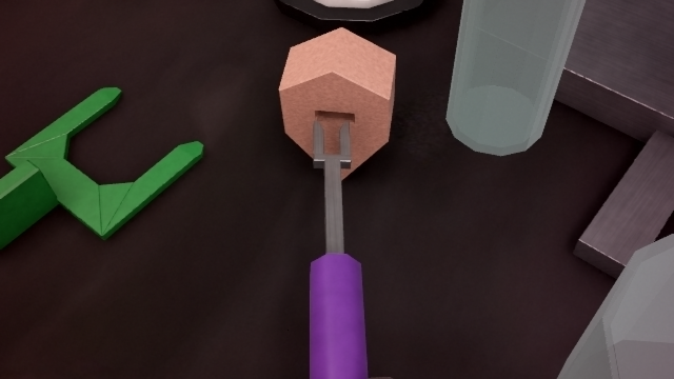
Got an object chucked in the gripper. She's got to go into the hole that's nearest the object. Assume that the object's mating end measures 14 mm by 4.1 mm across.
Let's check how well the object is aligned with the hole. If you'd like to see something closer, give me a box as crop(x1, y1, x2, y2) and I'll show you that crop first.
crop(240, 30, 420, 210)
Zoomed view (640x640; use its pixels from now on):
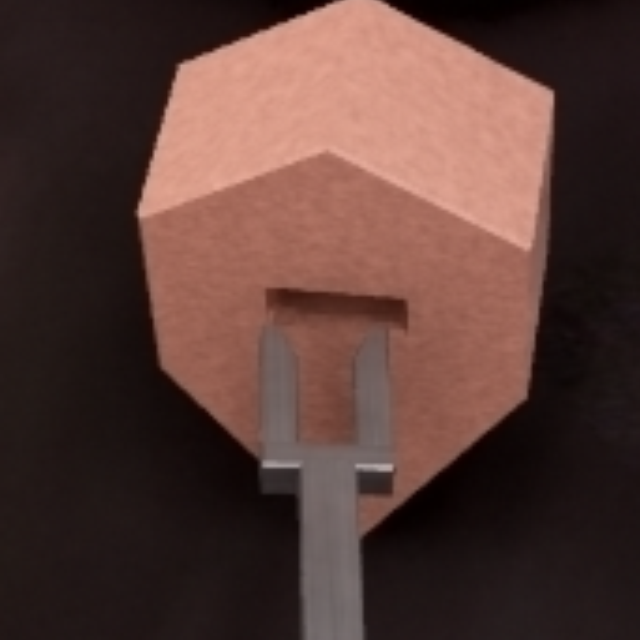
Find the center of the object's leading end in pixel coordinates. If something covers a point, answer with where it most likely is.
[323, 339]
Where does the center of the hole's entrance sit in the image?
[336, 312]
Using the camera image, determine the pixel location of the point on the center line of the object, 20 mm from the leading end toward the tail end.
[326, 466]
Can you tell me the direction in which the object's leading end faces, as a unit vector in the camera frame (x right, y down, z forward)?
[-0.03, -0.73, 0.68]
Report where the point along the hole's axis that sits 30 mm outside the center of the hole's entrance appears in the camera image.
[294, 518]
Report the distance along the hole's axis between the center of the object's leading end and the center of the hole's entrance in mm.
7.4 mm
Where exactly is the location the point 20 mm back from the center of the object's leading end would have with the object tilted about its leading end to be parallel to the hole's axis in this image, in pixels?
[294, 478]
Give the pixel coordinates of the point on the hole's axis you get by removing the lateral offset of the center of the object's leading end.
[326, 360]
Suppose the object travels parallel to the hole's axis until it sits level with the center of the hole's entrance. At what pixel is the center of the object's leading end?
[333, 290]
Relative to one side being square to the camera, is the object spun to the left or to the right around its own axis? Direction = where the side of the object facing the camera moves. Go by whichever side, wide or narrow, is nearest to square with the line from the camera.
Right
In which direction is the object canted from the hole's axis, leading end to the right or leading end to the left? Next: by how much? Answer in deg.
Left, 9°
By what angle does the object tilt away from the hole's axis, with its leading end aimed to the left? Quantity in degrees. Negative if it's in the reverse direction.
9
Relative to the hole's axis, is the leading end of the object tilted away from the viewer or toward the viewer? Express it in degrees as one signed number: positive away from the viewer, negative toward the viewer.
8
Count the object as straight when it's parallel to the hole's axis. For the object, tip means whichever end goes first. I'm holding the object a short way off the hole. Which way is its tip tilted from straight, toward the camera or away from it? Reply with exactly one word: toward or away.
away
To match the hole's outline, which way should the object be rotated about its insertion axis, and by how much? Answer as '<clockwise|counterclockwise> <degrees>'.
counterclockwise 6
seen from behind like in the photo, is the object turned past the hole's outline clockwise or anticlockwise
clockwise
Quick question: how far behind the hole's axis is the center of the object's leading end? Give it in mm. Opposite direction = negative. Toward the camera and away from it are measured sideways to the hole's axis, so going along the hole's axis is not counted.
-3.4
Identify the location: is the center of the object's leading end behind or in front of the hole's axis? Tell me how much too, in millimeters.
In front, 3.4 mm
